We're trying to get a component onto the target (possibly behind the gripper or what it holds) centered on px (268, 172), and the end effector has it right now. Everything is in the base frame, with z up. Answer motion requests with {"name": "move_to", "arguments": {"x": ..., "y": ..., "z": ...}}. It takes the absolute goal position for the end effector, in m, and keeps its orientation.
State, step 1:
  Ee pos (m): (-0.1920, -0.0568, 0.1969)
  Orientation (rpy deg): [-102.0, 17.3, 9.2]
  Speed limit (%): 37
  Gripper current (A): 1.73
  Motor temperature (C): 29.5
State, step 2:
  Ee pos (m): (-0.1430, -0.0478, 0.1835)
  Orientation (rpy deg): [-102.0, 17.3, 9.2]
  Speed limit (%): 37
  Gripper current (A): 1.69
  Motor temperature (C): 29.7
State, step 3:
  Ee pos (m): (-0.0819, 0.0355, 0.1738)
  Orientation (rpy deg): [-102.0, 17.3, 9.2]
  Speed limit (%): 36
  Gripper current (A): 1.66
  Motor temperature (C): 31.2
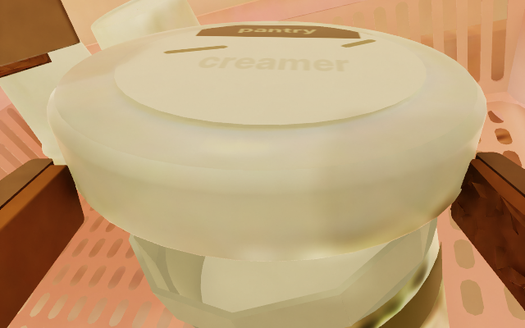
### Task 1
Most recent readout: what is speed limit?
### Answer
36%
